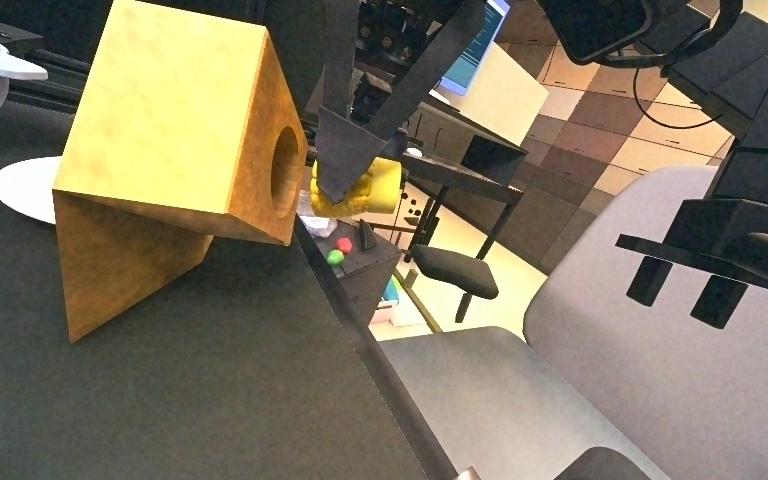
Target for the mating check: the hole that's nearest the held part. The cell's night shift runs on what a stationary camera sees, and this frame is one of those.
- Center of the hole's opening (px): [286, 173]
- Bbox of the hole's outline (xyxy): [270, 126, 298, 217]
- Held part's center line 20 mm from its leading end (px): [358, 183]
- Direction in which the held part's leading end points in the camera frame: [-0.99, -0.13, -0.08]
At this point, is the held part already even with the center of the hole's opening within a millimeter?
No
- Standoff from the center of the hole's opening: 12 mm
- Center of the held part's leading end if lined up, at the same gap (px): [313, 177]
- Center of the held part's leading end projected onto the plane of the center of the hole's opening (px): [293, 173]
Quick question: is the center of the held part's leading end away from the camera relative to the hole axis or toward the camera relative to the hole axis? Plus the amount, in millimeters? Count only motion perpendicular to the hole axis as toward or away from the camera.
11 mm away
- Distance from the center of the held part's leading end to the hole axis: 11 mm
